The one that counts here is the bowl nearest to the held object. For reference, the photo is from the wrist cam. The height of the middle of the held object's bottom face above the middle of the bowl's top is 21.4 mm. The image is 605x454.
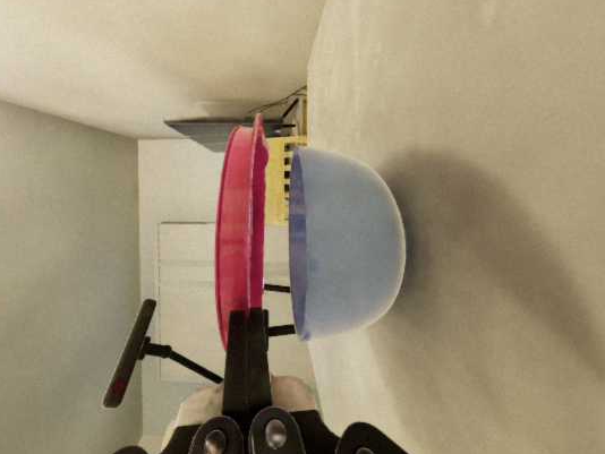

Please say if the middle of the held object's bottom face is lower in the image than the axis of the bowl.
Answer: No
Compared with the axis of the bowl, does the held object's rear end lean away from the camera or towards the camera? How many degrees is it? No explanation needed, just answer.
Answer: 0°
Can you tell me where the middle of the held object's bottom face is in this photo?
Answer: [268, 229]
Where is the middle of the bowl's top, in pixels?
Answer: [293, 234]
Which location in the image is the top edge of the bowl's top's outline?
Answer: [292, 151]
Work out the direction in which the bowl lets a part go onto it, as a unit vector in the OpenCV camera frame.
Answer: [1.00, 0.00, -0.06]
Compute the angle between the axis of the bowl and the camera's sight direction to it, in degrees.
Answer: 85°
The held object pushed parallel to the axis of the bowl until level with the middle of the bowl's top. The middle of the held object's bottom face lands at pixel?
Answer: [295, 230]
